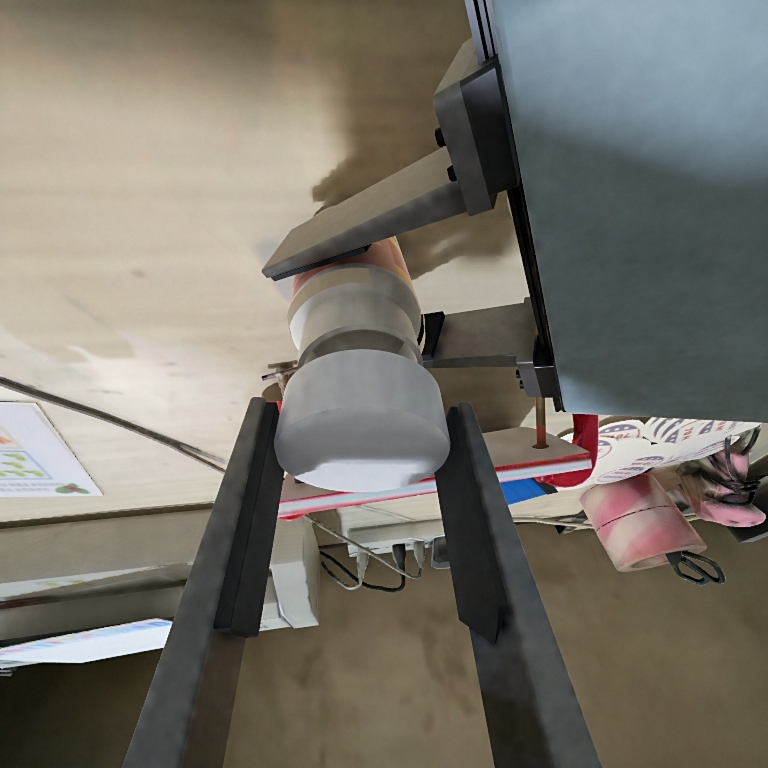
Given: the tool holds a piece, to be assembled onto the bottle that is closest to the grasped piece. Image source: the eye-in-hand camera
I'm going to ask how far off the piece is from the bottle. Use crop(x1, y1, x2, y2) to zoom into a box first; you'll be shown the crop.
crop(210, 290, 430, 510)
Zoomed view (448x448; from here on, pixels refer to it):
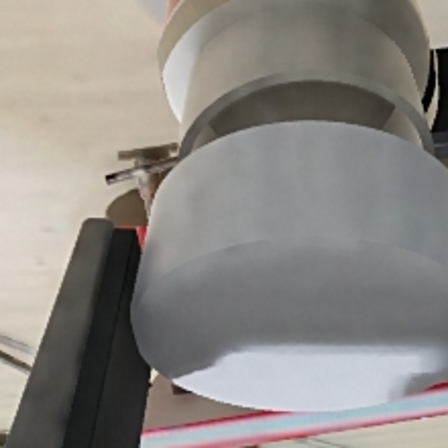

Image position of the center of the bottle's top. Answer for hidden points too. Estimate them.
[308, 176]

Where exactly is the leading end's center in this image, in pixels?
[312, 236]

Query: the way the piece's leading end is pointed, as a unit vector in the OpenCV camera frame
[-0.04, -0.75, 0.66]

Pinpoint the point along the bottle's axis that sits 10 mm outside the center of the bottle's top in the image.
[313, 217]

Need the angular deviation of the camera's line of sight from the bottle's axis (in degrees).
44.9

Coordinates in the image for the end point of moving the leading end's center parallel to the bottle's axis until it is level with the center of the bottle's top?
[306, 178]

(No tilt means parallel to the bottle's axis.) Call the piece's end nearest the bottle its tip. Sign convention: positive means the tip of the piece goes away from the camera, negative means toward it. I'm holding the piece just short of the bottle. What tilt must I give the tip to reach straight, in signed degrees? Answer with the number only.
2.6

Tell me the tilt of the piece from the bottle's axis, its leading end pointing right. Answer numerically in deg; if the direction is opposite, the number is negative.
5.0

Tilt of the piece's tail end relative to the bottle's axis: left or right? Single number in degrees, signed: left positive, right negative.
5.0

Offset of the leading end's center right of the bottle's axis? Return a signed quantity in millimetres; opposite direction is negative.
-1

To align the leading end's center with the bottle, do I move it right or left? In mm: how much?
1 mm right

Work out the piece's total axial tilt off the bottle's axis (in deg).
5.6
